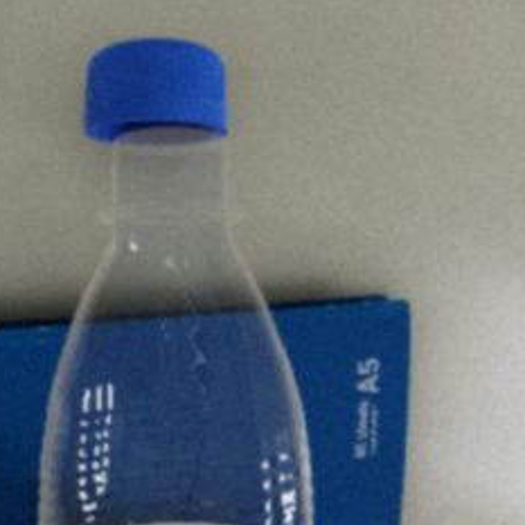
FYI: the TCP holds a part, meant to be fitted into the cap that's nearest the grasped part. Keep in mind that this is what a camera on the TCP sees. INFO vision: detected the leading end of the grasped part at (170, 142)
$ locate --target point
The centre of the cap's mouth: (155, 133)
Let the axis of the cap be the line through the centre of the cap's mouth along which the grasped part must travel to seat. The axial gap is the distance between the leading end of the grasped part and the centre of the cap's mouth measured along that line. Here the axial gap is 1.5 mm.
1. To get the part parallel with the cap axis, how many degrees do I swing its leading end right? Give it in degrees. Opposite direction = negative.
+1

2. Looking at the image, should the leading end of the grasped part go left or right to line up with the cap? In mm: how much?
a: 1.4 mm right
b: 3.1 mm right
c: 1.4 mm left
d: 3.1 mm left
d

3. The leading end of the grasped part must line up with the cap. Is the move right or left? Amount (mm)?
Left, 3.1 mm

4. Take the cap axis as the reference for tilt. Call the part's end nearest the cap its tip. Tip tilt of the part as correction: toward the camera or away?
As correction, the tip should be tilted 4° toward the camera.

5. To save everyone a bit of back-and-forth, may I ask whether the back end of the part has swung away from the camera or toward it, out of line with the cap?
Toward

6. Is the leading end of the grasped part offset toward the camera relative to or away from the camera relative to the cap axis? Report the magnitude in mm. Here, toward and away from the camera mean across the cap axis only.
Hard to tell from this view: probably between 1.0 mm toward and 10.0 mm away. I'd look again from closer, or from another side.

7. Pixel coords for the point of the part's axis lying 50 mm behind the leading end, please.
(173, 367)

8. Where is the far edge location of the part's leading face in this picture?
(169, 155)

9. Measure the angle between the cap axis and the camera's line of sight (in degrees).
79°

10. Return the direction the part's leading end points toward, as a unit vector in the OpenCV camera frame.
[-0.02, -1.00, 0.03]

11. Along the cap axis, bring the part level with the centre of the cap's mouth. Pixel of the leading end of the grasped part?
(170, 135)
